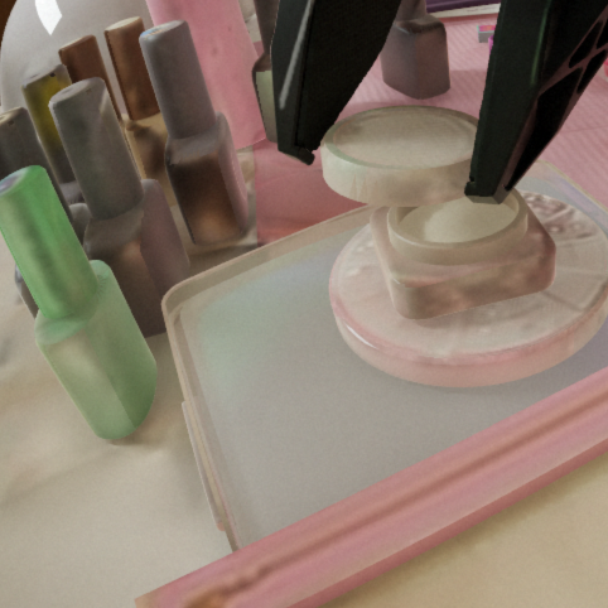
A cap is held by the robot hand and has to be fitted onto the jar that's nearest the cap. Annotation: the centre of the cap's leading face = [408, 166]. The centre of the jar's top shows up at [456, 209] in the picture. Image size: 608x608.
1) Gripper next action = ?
Swing the cap's top 6° to the left, pivoting on its lower end. Move the cap 8 mm to the right and 3 mm nearer to the camera. Then slide it straight on.
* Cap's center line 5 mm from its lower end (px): [408, 141]
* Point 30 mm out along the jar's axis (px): [439, 55]
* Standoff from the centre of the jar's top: 9 mm
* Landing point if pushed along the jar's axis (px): [414, 206]
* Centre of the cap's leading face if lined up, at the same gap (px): [451, 168]
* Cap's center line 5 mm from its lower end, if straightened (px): [404, 142]
